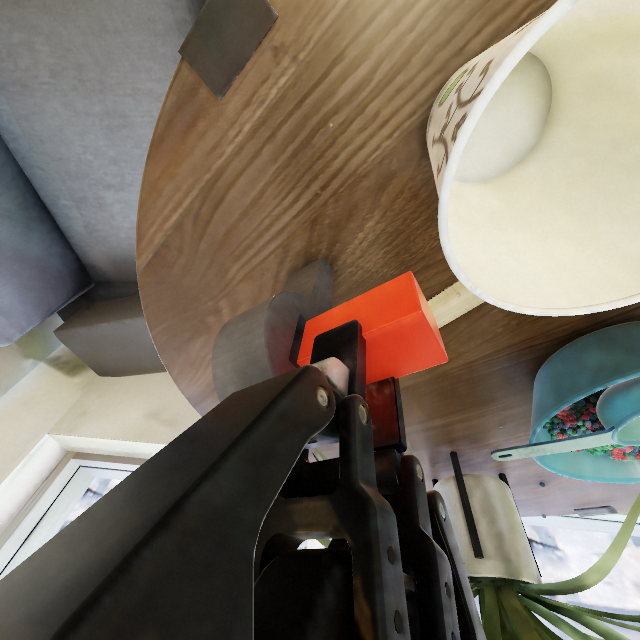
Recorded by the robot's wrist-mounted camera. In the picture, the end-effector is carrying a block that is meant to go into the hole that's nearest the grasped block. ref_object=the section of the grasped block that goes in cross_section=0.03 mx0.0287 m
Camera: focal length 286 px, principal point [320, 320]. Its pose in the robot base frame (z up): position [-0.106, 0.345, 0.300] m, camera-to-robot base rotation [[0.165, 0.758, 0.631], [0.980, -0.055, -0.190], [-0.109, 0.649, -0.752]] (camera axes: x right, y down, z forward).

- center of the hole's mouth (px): [314, 355]
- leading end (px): [318, 359]
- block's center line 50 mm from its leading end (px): [415, 323]
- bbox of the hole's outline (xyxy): [288, 313, 333, 400]
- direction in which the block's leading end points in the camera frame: [-0.83, 0.36, 0.42]
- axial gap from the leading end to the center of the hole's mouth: 0.46 cm
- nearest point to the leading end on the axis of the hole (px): [321, 352]
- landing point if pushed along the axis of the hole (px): [310, 362]

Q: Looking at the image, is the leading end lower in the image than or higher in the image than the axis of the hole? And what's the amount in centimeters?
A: lower, 0.26 cm

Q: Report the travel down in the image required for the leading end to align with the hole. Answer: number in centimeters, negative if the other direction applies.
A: -0.26

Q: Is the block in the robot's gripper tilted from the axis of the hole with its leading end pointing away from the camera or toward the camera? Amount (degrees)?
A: toward, 1.0°

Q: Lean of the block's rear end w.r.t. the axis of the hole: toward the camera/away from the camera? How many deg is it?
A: away, 1.0°

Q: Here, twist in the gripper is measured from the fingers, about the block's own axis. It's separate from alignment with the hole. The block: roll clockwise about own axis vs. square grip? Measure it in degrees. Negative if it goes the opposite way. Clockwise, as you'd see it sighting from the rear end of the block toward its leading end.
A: 0.9

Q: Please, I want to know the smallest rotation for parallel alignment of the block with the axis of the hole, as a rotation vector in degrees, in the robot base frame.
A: [1, 0, 1]

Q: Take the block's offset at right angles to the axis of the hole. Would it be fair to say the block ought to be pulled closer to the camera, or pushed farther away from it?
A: pushed

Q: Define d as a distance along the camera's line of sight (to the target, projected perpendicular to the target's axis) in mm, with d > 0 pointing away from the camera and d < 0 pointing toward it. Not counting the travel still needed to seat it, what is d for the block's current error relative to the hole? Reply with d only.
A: -6.0

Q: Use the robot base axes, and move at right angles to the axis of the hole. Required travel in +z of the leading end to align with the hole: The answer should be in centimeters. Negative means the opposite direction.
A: -0.62

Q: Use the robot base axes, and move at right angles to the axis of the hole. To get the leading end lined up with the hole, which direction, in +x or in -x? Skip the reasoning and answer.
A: +x

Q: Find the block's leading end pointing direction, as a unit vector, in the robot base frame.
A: [0.40, -0.92, 0.01]

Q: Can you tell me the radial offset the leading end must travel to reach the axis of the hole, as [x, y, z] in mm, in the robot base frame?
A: [1.7, 0.8, -6.2]
